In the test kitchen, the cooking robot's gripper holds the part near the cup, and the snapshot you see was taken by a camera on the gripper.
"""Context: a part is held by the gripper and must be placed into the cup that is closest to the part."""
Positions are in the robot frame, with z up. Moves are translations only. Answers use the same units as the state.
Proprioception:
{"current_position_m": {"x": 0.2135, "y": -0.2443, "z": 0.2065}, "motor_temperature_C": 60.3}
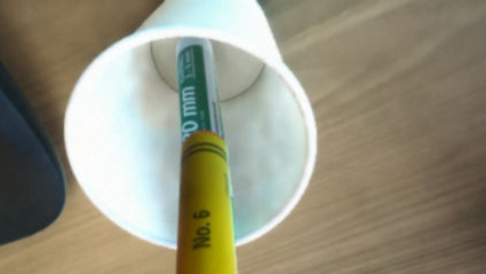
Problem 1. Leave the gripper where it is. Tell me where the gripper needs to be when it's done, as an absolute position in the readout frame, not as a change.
{"x": 0.2135, "y": -0.2443, "z": 0.2065}
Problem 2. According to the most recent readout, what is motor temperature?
60.3 C
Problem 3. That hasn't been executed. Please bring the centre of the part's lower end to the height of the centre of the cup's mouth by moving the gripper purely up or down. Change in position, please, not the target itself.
{"x": 0.0000, "y": 0.0000, "z": -0.0028}
